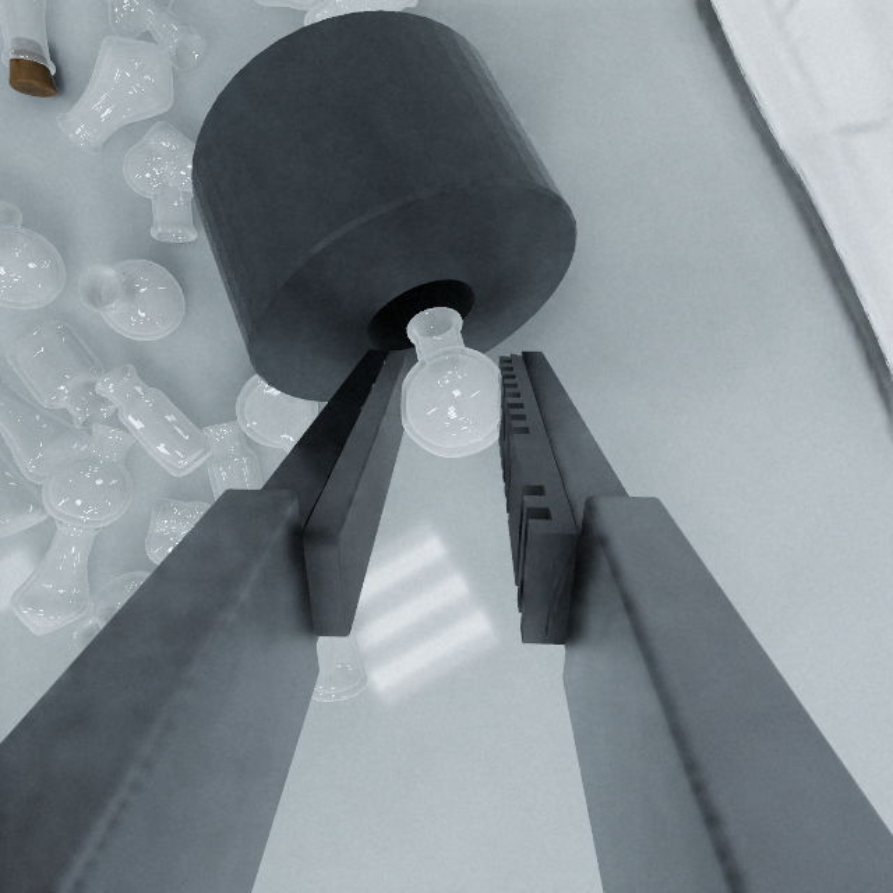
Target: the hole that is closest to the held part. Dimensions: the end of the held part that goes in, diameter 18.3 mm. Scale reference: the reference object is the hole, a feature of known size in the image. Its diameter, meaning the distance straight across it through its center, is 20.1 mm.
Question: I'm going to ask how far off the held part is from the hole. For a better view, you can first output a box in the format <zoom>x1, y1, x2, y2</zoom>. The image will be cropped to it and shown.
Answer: <zoom>310, 270, 600, 560</zoom>
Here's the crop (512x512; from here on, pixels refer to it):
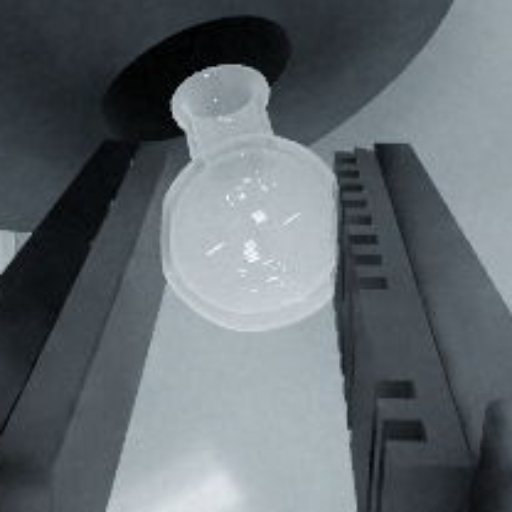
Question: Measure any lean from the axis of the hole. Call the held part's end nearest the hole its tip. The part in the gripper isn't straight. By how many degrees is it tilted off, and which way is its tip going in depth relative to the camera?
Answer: 7°, tip away from the camera
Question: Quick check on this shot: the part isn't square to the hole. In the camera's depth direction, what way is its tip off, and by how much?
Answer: Away from the camera, 7°
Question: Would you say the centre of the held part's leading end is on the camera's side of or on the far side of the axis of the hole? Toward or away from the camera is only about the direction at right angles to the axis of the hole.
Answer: far side
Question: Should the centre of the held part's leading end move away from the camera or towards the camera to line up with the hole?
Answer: towards
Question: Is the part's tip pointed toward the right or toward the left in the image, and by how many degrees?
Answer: Toward the right, 9°
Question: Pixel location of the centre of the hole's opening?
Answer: [198, 83]
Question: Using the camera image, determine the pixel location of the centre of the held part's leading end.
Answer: [218, 92]
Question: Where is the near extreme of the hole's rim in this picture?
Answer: [174, 33]
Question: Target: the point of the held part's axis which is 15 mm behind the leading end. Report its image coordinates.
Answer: [252, 225]
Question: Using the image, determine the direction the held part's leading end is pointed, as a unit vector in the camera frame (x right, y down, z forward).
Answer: [-0.23, -0.91, 0.35]
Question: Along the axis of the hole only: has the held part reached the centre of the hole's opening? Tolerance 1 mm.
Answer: yes
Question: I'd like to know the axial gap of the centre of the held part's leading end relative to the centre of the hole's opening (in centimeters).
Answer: 0.09
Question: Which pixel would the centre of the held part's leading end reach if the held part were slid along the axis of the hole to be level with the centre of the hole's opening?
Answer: [214, 85]
